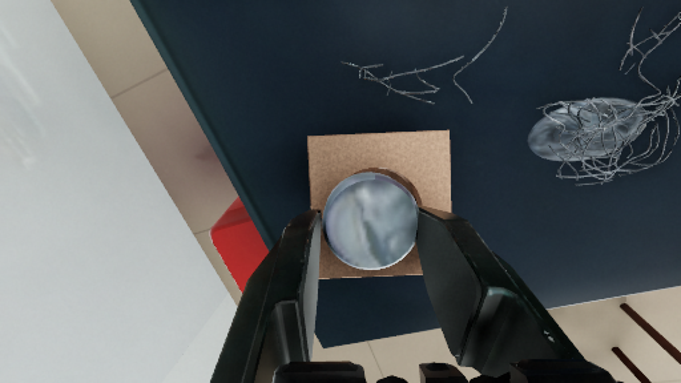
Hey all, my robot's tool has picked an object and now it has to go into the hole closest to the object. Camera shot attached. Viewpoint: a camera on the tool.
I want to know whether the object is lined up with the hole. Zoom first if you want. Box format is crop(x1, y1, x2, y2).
crop(290, 130, 480, 320)
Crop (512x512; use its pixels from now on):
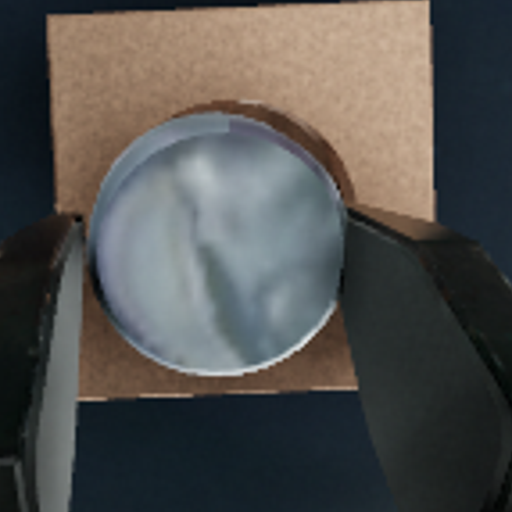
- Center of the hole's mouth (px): (233, 224)
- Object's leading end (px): (210, 230)
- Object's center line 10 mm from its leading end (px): (217, 248)
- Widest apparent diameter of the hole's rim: 250 px
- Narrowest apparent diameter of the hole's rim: 245 px
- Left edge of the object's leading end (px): (92, 229)
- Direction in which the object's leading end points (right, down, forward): [0.00, -0.17, 0.99]
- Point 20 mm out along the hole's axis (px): (254, 244)
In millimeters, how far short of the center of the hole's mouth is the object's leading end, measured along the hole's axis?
Unclear when looking along the axis: about 0 to 7 mm. A side view would settle it.
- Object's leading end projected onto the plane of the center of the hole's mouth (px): (207, 225)
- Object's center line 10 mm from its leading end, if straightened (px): (217, 240)
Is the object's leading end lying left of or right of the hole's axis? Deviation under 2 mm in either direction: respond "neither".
Left
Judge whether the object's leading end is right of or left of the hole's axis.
Left
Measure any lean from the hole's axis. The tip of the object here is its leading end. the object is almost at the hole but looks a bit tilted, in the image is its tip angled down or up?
its tip is angled up.
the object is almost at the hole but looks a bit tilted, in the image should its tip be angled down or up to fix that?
its tip should be angled down.
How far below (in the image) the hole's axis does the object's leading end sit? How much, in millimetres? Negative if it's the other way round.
+0.3
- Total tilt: 7°
